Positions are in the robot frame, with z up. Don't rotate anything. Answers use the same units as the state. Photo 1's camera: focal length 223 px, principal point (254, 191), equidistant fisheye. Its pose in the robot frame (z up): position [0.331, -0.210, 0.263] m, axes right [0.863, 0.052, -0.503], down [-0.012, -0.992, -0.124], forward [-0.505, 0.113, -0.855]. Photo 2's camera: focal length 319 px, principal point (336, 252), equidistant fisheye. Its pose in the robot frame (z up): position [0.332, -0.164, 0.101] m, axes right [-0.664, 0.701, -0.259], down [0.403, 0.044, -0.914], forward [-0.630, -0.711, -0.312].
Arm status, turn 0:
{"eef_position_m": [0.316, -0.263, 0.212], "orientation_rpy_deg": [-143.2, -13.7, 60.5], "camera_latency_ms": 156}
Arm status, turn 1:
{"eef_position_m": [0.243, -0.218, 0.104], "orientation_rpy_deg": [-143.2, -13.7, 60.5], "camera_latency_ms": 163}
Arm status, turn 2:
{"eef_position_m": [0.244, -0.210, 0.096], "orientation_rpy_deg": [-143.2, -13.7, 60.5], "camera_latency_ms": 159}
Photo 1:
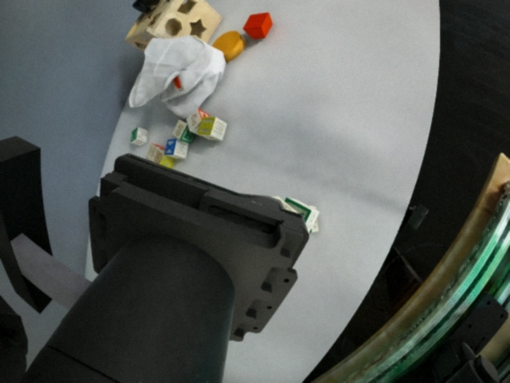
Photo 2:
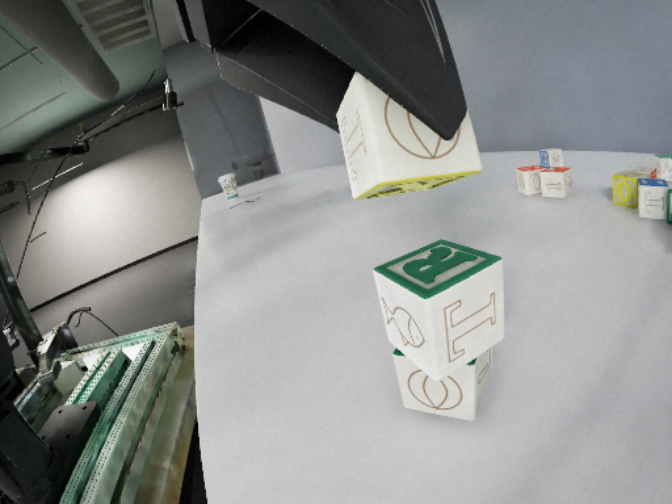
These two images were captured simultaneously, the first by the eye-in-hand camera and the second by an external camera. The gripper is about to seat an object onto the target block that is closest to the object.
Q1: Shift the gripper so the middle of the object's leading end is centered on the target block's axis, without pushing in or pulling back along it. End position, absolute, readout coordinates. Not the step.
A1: [0.244, -0.208, 0.096]
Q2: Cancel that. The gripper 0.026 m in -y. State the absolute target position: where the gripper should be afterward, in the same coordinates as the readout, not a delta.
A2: [0.244, -0.236, 0.096]
